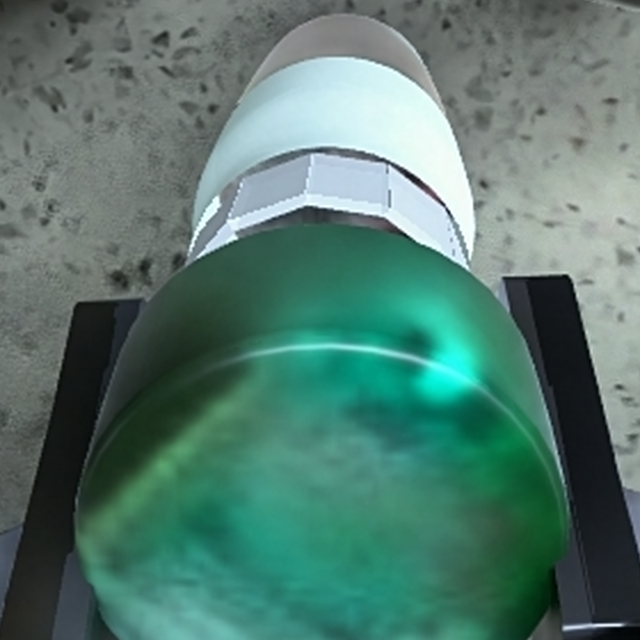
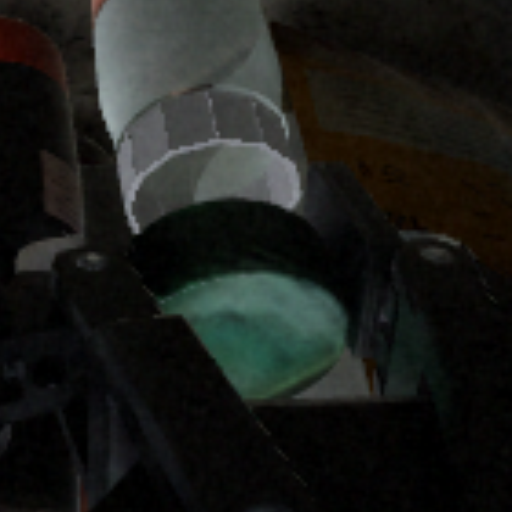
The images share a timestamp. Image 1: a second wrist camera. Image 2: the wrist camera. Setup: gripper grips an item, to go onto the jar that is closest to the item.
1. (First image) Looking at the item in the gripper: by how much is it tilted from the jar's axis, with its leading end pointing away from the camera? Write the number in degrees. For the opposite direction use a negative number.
-6

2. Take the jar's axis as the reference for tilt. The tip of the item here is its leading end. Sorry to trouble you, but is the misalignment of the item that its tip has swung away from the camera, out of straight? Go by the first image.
No

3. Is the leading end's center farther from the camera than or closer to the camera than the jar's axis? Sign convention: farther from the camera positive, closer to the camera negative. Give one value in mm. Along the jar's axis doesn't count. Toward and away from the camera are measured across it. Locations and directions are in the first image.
-2

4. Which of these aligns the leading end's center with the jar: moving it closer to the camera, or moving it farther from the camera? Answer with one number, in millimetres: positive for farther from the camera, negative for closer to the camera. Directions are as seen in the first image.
2

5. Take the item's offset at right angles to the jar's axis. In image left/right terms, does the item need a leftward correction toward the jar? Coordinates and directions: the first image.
Yes

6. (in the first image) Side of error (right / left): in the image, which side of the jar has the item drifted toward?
Right

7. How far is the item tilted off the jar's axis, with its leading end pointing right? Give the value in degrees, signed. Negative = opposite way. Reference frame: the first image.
-2

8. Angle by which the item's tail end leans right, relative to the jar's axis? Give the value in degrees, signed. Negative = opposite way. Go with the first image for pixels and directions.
2

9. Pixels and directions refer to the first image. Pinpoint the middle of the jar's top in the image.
(324, 341)

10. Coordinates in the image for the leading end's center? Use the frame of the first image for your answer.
(327, 411)

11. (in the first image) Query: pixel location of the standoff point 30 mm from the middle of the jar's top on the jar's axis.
(306, 516)

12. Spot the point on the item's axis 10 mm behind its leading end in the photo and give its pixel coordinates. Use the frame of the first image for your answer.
(325, 486)

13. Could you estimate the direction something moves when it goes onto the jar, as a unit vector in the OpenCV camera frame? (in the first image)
[0.00, -0.25, 0.97]

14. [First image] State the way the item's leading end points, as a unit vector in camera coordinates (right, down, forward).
[-0.02, -0.36, 0.93]

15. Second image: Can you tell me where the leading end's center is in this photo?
(219, 276)

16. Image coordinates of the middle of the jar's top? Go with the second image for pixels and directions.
(212, 201)

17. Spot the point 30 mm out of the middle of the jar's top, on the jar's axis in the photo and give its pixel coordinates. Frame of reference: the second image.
(240, 327)

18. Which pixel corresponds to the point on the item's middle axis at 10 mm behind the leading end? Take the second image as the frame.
(228, 317)

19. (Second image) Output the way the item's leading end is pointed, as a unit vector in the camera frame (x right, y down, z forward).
[-0.05, -0.65, 0.76]

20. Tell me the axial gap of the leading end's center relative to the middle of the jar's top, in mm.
17

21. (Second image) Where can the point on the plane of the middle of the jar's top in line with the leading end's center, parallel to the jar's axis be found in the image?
(205, 207)

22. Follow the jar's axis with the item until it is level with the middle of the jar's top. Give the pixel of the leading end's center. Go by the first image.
(334, 325)

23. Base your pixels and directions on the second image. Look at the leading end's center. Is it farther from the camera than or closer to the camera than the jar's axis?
Farther

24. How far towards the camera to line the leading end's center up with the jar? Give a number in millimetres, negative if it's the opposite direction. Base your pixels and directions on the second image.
2
